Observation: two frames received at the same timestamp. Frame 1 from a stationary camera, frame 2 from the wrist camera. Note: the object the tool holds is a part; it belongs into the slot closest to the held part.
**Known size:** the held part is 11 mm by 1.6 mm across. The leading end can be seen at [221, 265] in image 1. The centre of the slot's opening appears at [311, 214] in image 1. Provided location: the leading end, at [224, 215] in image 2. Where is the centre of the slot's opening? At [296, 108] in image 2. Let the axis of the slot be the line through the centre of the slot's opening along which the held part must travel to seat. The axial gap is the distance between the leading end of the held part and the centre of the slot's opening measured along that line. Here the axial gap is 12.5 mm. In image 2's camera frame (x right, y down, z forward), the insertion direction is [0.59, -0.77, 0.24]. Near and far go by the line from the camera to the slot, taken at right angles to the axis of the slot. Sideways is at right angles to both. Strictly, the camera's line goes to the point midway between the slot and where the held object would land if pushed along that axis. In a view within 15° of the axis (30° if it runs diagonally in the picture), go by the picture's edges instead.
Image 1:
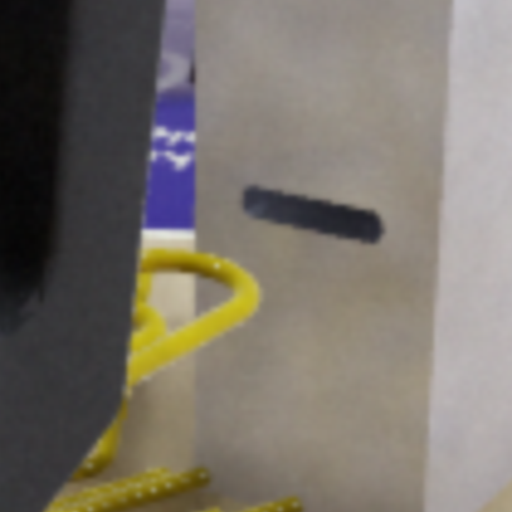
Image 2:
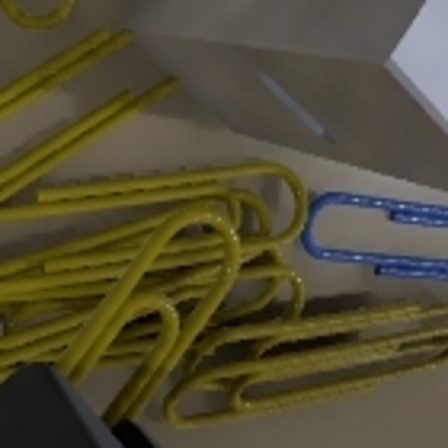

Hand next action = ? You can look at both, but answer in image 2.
Turn the part 5° counterclockwise, as seen from its tail end. Then slide it straight in.
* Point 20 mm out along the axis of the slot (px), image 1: [154, 301]
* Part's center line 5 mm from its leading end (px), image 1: [179, 287]
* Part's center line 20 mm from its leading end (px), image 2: [99, 387]
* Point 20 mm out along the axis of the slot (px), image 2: [175, 277]
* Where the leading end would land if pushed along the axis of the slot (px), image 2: [298, 110]
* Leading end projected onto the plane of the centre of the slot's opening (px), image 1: [314, 213]
